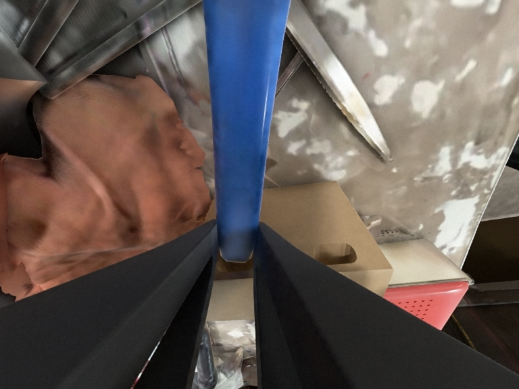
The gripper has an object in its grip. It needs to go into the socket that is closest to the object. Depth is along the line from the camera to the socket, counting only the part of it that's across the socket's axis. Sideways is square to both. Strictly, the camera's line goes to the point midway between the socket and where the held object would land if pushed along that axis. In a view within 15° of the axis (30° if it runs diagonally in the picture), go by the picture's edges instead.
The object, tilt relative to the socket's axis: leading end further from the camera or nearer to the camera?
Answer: Further
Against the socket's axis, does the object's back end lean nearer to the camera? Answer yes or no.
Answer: Yes
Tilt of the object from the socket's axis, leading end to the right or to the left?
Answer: Left
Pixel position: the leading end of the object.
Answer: (236, 257)
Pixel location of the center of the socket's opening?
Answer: (236, 261)
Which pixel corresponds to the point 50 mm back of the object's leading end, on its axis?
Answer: (240, 169)
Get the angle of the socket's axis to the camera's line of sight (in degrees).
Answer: 40 deg
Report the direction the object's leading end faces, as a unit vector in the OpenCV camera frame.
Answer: [-0.11, 0.75, 0.65]
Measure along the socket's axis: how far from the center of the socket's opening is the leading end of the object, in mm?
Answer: 3 mm
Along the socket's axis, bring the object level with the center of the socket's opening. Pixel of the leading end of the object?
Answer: (237, 261)
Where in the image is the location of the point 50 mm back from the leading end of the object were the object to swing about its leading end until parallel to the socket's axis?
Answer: (202, 160)
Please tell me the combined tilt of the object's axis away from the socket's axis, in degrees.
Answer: 17 deg
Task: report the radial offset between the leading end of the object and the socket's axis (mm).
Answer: 1 mm
